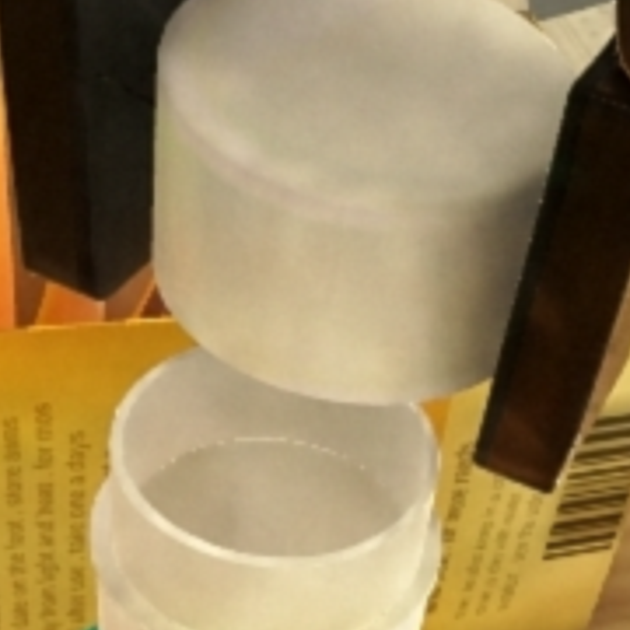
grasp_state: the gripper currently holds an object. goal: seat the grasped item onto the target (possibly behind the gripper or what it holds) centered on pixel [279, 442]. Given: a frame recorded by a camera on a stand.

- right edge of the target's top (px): [441, 459]

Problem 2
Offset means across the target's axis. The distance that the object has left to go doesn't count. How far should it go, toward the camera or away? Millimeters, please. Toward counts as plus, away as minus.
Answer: +1.6 mm

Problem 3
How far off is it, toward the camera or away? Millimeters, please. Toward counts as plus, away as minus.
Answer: -1.6 mm
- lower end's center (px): [355, 270]
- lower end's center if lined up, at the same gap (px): [292, 274]
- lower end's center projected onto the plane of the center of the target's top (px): [336, 436]
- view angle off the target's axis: 46°
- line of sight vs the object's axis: 51°
